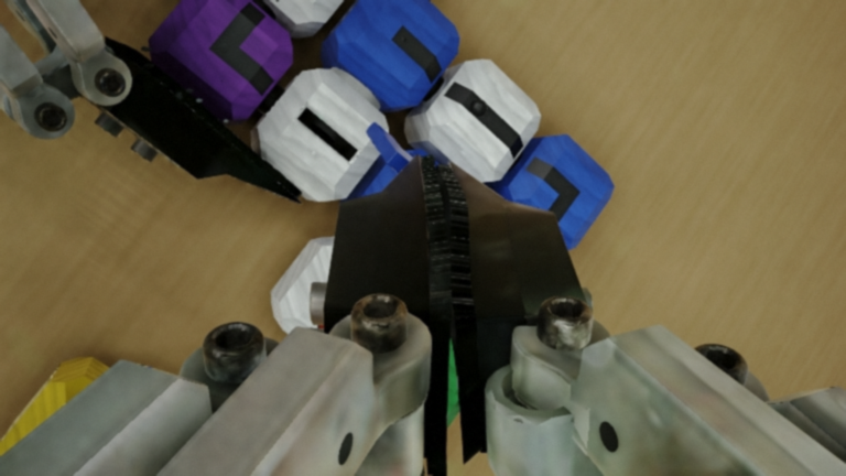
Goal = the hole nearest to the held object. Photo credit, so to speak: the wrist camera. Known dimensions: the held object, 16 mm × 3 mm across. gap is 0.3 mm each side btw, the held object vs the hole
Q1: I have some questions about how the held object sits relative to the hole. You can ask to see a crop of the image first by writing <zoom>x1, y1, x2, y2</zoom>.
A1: <zoom>220, 30, 440, 250</zoom>
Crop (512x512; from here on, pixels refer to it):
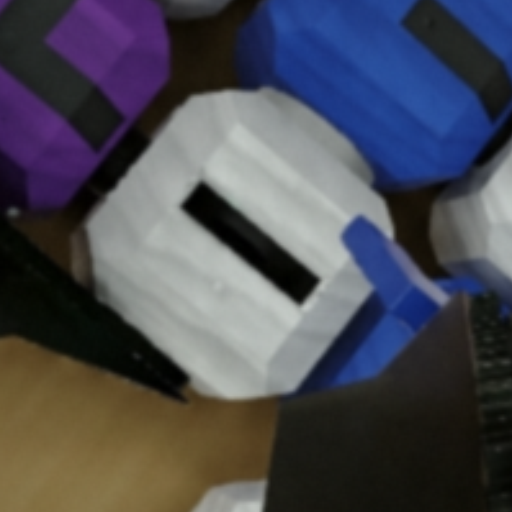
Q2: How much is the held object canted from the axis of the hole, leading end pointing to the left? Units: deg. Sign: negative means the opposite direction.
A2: -2
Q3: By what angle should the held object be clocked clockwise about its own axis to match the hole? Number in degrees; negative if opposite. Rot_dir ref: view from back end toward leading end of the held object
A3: 2
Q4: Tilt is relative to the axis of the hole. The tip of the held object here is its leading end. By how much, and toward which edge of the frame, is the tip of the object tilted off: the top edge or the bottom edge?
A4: 20° toward the top edge
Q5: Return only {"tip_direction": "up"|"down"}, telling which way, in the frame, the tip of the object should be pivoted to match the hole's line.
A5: {"tip_direction": "down"}
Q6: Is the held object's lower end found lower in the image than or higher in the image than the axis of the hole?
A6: lower
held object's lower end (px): (405, 268)
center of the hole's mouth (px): (252, 243)
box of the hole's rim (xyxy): [179, 179, 322, 306]
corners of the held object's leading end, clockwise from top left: (353, 210), (470, 308), (455, 324), (337, 227)
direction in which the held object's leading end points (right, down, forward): [-0.27, -0.42, 0.86]
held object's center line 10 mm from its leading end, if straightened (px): (439, 264)
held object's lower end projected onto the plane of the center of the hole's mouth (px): (324, 279)
